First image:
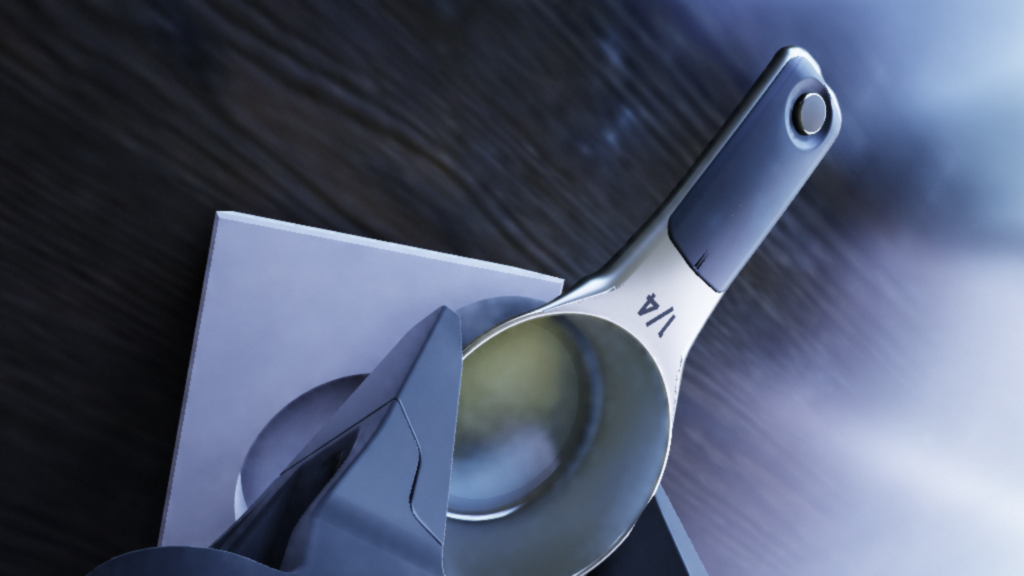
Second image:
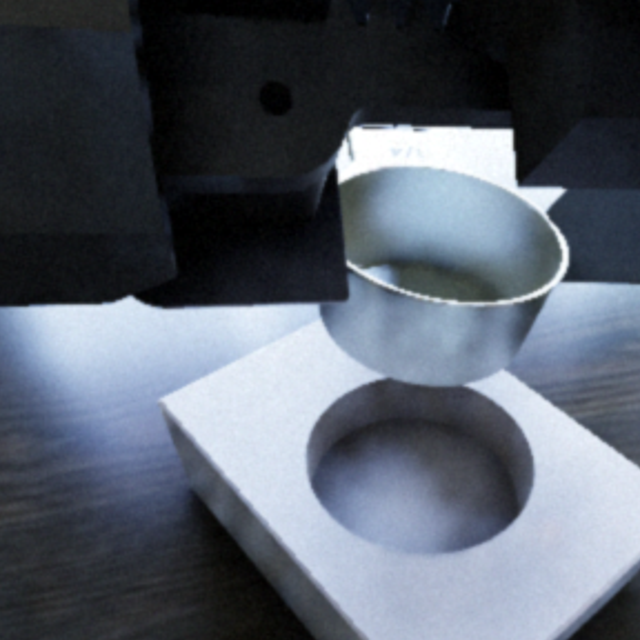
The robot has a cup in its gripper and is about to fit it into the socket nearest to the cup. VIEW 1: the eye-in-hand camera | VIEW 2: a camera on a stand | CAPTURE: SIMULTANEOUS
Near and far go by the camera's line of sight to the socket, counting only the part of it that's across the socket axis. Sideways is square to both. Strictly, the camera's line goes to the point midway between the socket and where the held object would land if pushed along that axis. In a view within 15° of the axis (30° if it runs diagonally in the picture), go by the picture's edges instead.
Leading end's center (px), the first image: (496, 409)
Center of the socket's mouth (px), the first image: (367, 490)
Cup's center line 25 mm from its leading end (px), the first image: (549, 458)
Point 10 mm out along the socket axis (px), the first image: (372, 510)
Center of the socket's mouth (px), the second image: (419, 455)
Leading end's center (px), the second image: (420, 319)
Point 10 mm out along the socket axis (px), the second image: (423, 428)
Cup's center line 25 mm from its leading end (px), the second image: (442, 228)
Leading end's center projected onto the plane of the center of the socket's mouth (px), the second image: (415, 360)
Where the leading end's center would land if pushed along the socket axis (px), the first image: (478, 392)
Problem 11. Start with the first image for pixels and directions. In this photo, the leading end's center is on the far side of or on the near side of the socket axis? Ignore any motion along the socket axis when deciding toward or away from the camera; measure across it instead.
Near side
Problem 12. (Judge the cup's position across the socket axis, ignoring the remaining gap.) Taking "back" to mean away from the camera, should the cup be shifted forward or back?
back
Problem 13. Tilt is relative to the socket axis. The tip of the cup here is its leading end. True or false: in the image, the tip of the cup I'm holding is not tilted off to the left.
False
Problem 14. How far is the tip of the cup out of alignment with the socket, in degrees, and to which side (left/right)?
2 degrees, left
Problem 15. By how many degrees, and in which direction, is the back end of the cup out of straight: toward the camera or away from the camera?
6°, away from the camera
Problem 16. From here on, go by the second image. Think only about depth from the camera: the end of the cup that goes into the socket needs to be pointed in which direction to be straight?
Away from the camera
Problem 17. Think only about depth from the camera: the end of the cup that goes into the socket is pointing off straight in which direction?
Toward the camera
